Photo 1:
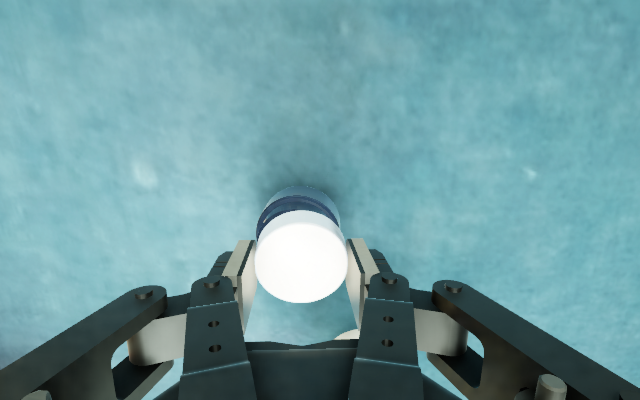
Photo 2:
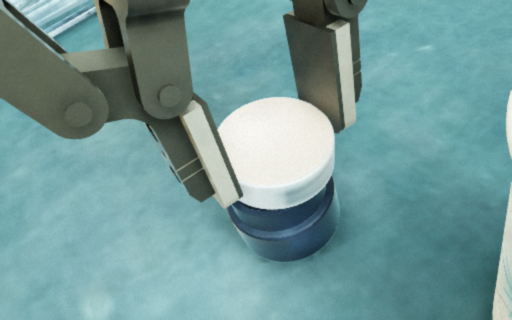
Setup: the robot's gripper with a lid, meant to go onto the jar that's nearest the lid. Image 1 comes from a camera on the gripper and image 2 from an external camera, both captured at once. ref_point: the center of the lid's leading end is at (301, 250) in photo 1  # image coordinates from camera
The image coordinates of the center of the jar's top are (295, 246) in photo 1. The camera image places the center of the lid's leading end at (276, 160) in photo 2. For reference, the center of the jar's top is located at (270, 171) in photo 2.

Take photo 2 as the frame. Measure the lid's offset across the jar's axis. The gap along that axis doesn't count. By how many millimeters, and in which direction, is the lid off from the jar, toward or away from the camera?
0.8 mm away from the camera
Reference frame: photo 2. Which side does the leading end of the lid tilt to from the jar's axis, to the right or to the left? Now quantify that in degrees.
left, 7 deg
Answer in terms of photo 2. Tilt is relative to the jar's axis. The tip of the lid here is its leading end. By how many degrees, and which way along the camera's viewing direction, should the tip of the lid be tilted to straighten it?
3° toward the camera
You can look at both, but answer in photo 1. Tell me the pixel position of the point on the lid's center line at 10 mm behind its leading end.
(301, 262)
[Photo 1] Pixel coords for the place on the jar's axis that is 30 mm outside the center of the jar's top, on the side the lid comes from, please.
(286, 279)
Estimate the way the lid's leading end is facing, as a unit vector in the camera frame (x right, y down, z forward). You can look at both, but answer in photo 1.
[-0.05, -0.39, 0.92]
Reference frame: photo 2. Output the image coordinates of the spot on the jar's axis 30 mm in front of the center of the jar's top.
(246, 111)
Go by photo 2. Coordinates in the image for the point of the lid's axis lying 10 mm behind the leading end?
(272, 141)
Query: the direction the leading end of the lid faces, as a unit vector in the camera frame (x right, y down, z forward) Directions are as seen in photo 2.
[0.15, 0.63, 0.76]
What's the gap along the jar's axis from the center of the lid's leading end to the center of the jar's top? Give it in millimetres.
3.5 mm
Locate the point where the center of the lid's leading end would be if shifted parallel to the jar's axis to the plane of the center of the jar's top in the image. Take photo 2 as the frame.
(278, 167)
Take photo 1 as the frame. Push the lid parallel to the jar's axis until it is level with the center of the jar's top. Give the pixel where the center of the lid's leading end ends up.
(302, 247)
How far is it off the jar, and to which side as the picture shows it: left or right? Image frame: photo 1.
3.2 mm to the right
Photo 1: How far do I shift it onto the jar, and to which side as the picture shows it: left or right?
3.2 mm to the left
